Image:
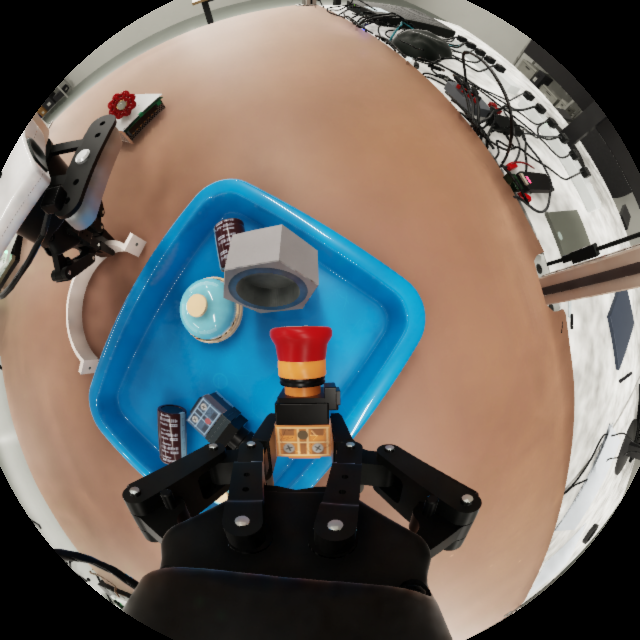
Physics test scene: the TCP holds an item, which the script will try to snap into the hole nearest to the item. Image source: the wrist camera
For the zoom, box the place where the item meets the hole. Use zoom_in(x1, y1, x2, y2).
zoom_in(80, 140, 430, 490)
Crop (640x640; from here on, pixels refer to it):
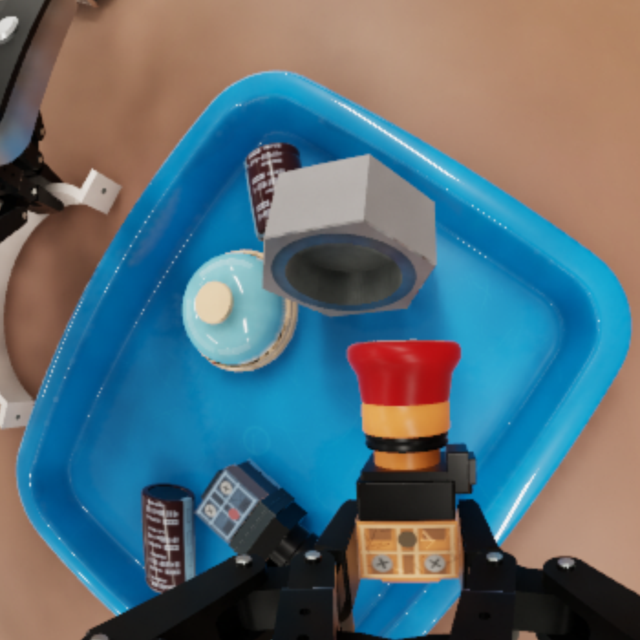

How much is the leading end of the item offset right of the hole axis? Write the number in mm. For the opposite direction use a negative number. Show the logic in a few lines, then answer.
Leading end at (403, 340), hole at (343, 277)
Gap along the axis ≈ 25.0 mm
Pushed straight in, it lands at (404, 276)
Its miss has a component of 60.8 px right
Scale that way ≈ 2.77 px/mm
Offset = 60.8 / 2.77 = 21.9 mm
Answer: 21.9

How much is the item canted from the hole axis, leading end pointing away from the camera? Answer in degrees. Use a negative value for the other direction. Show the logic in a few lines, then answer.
If it were straight, the item would be seen about 67° from end-on
It's seen about 89° from end-on
Its rear end leans 89 - 67 = 22° away from the camera, so its leading end points towards the camera
Answer: -22

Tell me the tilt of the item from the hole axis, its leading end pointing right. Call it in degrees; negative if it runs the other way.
-3

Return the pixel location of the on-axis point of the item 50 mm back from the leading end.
(408, 485)

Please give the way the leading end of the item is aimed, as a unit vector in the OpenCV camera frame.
[-0.02, -1.00, 0.05]

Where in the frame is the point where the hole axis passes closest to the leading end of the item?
(338, 341)

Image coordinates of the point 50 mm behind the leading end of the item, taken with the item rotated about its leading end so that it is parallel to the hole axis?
(405, 492)
